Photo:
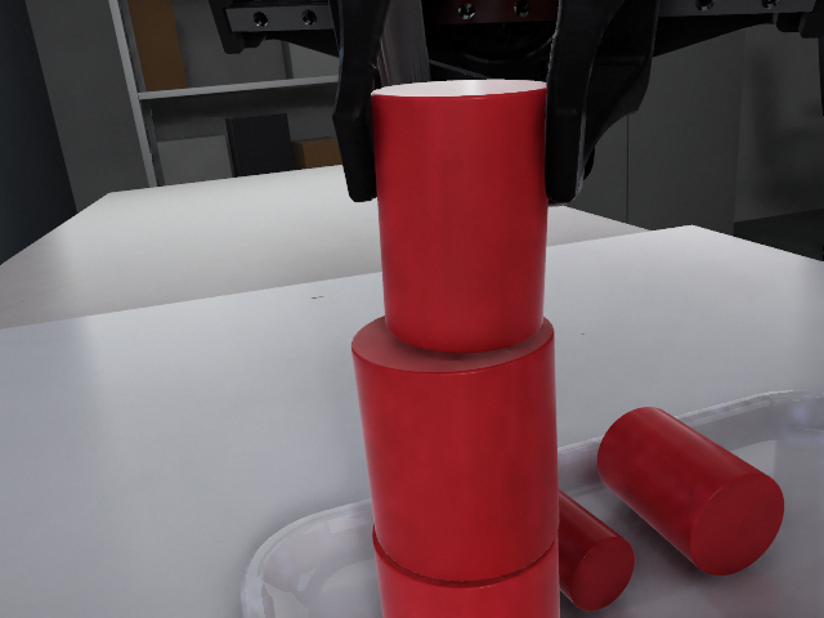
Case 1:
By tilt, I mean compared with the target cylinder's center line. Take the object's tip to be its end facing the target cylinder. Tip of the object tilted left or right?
Left
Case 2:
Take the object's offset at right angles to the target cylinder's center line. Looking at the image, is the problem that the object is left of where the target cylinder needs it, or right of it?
It's right of it.
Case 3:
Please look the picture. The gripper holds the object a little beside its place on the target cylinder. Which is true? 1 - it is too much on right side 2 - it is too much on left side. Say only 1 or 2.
1
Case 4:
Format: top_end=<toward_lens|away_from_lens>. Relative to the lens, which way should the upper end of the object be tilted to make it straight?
top_end=away_from_lens
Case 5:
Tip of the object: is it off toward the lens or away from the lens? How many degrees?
Away from the lens, 5°
